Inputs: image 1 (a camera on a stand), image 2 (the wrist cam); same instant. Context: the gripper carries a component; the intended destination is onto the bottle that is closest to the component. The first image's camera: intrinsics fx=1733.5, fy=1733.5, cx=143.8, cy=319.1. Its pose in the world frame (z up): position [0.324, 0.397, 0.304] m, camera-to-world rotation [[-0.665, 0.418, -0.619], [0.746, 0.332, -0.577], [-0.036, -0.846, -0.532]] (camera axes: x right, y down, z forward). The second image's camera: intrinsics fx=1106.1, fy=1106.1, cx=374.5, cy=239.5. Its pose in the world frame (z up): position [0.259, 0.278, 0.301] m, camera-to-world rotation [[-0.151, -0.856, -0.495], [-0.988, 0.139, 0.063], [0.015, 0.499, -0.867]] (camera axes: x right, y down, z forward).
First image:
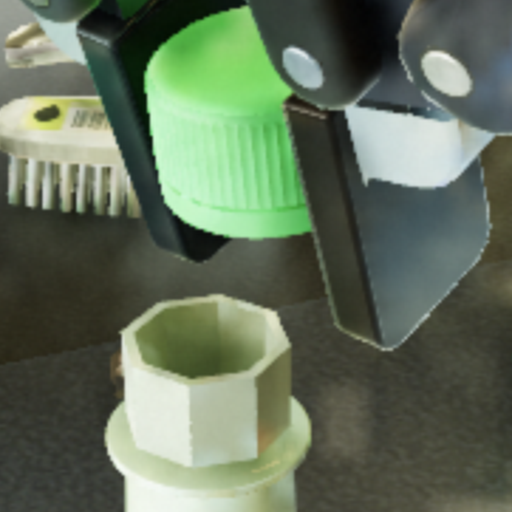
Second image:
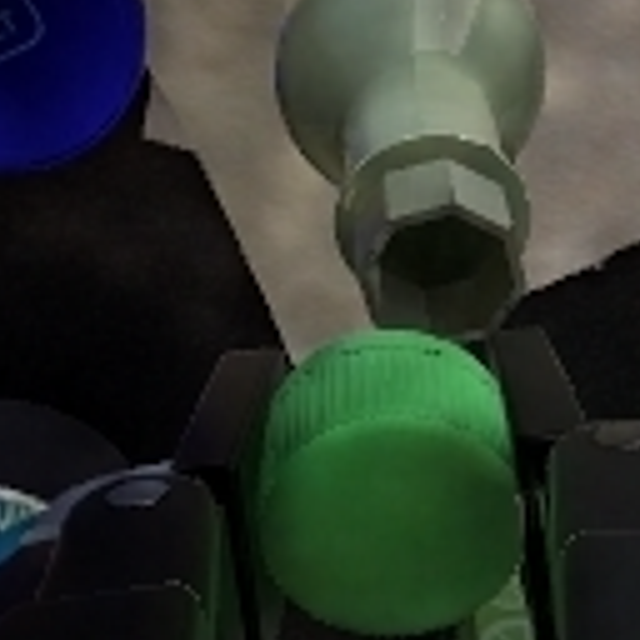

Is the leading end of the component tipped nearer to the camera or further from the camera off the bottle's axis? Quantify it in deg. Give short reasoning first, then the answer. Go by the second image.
Leading end at (389, 439)
10 mm back along its center line: (392, 496)
If it were straight, that would be at (391, 507)
The difference has a component of 9.8 px nearer to the camera
At about 7.71 px/mm, that's 9.8 / 7.71 = 1.3 mm
Its tail end leans asin(1.3 / 10) = 7° that way, so its leading end points further from the camera
Answer: 7° further
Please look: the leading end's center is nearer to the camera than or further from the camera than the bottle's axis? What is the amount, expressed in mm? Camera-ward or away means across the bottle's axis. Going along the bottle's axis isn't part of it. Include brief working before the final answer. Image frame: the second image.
The second image: leading end at (389, 439), bottle at (442, 279)
The first image: leading end at (273, 174), bottle at (204, 337)
Let g be the gap along the axis, d the offset away from the second image's camera, and s the offset to the right in the second image
s ≈ -7.4 mm
In the second image it looks 16.0 mm out along the axis: 0.53 g + 0.84 d + 0.04 s = 16.0
In the first image it looks 18.7 mm out along the axis: 0.84 g + 0.39 d + 0.38 s = 18.7
Solving: g = 23.5 mm, d = 4.6 mm
Answer: 4.6 mm further
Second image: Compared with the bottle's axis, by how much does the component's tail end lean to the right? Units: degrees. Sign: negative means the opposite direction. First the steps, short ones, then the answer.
Leading end at (389, 439)
10 mm back along its center line: (392, 496)
If it were straight, that would be at (391, 507)
The difference has a component of 1.5 px to the right
At about 10.29 px/mm, that's 1.5 / 10.29 = 0.1 mm
Its tail end leans asin(0.1 / 10) = 1° that way, so its leading end points to the left
Answer: 1
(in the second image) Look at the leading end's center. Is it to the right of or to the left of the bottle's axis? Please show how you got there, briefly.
Leading end at (389, 439), bottle at (442, 279)
Gap along the axis ≈ 23.5 mm
Pushed straight on, it lands at (384, 314)
Its miss has a component of 60.6 px to the left
Scale that way ≈ 8.16 px/mm
Offset = 60.6 / 8.16 = 7.4 mm
Answer: left
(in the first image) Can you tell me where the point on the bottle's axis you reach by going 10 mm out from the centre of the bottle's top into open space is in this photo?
(202, 268)
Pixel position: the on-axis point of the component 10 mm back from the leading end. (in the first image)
(265, 99)
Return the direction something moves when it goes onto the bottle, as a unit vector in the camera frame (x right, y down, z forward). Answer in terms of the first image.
[0.04, 0.85, 0.53]
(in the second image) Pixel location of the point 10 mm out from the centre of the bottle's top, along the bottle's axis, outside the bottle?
(448, 326)
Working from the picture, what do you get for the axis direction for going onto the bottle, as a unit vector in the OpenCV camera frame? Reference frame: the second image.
[-0.02, -0.50, 0.87]
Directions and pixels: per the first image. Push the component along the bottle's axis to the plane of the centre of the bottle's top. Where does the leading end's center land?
(273, 345)
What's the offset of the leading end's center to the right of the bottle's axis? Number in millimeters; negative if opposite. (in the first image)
8.5
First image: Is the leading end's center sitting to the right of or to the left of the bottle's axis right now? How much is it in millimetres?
8.5 mm right
